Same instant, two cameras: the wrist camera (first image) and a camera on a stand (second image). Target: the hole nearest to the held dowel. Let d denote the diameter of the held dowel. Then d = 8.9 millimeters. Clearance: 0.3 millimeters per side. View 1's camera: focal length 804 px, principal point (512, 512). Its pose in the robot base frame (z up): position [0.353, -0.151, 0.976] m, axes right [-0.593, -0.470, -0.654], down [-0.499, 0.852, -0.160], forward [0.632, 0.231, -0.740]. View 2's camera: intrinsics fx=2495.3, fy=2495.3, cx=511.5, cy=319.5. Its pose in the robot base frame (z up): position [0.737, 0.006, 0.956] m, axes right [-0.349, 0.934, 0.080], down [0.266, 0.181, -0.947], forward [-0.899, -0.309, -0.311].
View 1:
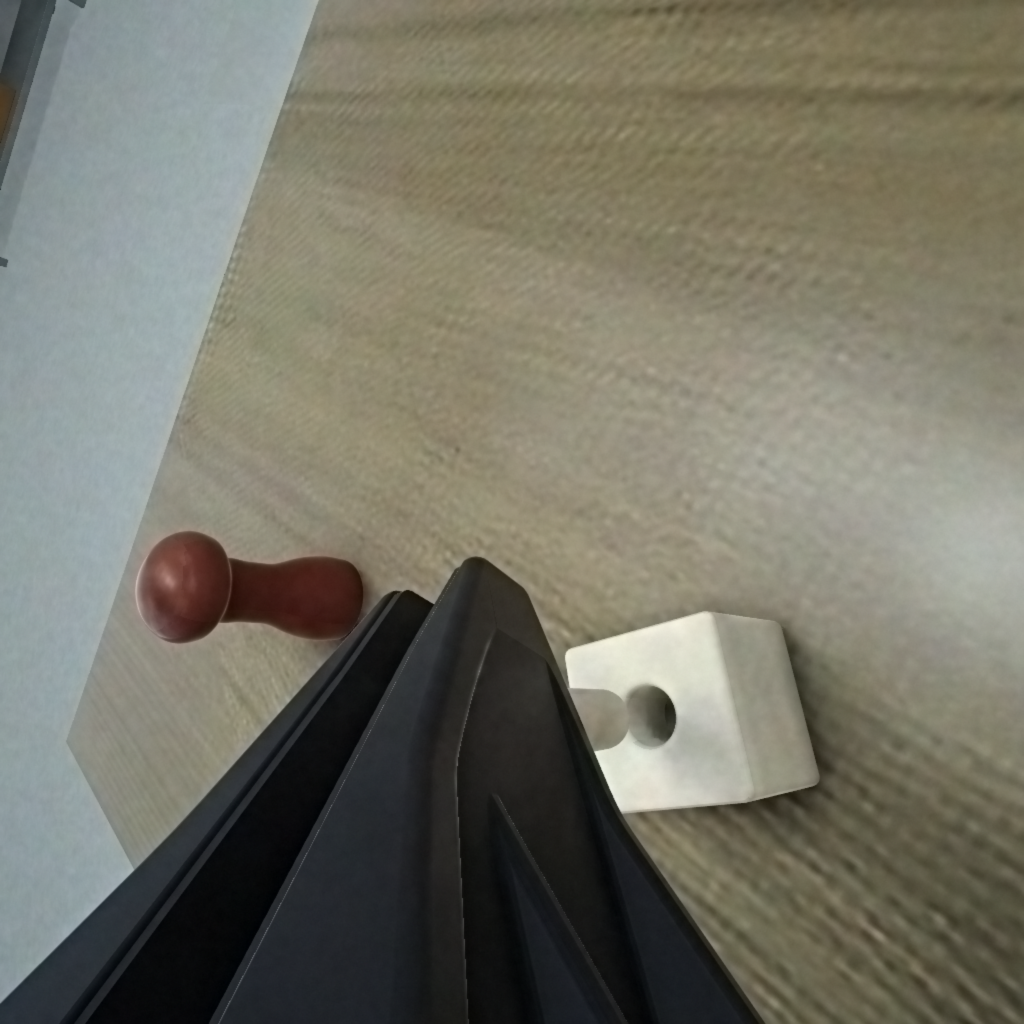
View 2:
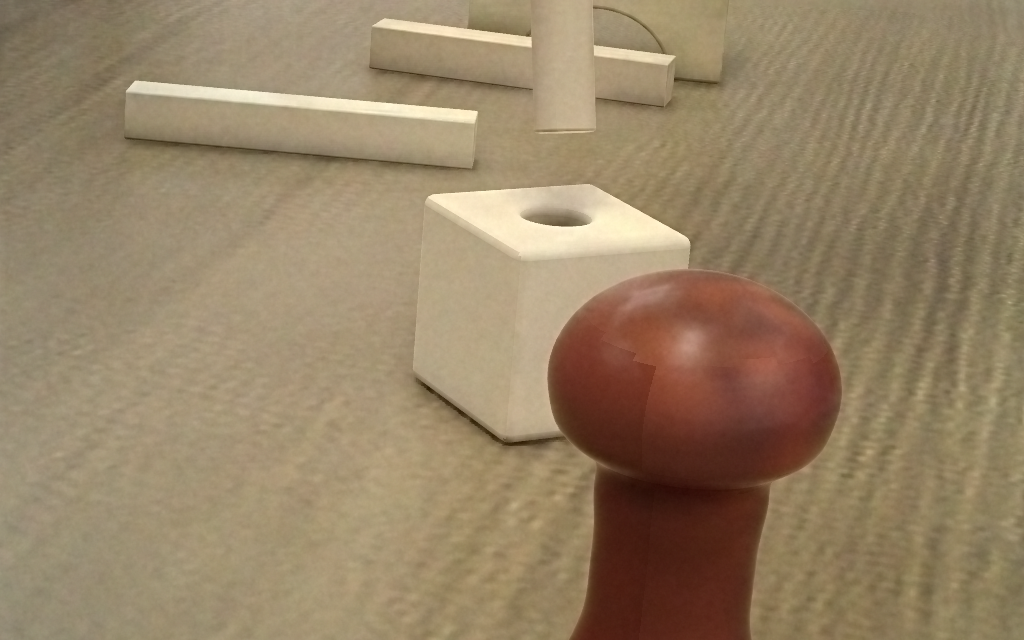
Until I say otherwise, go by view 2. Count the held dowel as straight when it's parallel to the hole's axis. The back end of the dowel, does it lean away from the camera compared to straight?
Yes
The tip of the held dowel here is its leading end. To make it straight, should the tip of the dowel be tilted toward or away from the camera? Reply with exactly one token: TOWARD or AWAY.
AWAY
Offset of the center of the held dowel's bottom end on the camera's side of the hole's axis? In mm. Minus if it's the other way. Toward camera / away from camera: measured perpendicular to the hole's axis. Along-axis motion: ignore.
0.2
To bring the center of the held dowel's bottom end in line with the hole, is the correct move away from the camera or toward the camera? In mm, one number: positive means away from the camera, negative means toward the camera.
0.2
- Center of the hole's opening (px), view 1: (646, 716)
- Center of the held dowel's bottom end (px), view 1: (602, 719)
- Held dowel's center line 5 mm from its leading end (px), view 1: (591, 719)
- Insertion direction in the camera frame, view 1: [0.65, 0.16, 0.74]
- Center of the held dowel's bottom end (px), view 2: (564, 132)
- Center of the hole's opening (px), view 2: (556, 214)
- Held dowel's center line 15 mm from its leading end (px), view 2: (562, 27)
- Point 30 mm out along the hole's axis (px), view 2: (574, 10)
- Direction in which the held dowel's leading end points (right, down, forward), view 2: [0.03, 1.00, 0.04]
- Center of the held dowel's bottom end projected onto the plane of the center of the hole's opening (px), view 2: (557, 215)
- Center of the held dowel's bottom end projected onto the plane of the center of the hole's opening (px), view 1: (645, 716)
